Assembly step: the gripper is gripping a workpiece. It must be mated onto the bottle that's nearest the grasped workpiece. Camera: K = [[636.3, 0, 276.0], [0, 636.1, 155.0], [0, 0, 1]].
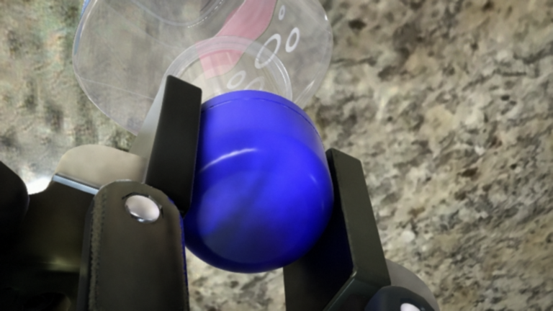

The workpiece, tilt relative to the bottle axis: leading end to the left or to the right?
Right
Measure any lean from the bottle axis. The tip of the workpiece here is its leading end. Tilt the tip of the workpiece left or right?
Left
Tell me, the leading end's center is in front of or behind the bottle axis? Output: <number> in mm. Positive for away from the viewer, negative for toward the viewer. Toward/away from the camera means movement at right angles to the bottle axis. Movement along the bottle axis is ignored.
0
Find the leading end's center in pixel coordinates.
(247, 159)
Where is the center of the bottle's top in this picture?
(241, 141)
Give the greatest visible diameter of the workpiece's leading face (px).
153 px
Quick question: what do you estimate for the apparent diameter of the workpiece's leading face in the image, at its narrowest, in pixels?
132 px
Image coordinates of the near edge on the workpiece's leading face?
(223, 92)
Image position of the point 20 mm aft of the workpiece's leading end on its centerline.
(252, 216)
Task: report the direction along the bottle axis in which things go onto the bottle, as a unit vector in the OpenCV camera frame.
[-0.21, -0.47, 0.86]
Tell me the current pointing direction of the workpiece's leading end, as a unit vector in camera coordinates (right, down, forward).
[-0.08, -0.48, 0.87]
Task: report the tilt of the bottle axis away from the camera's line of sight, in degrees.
29°
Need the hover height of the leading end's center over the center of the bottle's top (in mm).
7 mm
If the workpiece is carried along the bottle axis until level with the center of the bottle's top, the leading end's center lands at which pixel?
(241, 143)
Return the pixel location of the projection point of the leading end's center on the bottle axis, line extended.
(247, 158)
